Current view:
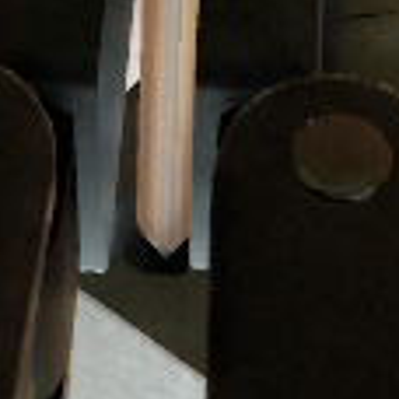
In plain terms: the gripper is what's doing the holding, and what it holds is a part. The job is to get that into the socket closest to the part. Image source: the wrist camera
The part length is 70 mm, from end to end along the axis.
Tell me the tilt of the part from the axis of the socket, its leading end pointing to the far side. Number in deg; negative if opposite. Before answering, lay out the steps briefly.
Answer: If it were straight, the part would be seen about 36° from end-on
It's seen about 42° from end-on
Its back end leans 42 - 36 = 6° to the far side, so its leading end points to the near side
So: -6
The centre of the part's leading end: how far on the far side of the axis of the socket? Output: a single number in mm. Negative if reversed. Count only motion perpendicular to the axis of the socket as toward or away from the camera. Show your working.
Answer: Leading end at (164, 258), socket at (165, 228)
Gap along the axis ≈ 0.6 mm
Pushed straight in, it lands at (164, 262)
Its miss has a component of 33.7 px to the near side
Scale that way ≈ 9.95 px/mm
Offset = 33.7 / 9.95 = 3.4 mm
So: -3.4
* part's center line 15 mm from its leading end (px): (168, 126)
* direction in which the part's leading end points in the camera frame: [-0.03, 0.77, 0.63]
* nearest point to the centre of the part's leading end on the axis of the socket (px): (165, 224)
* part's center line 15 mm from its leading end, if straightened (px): (167, 140)
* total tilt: 6°
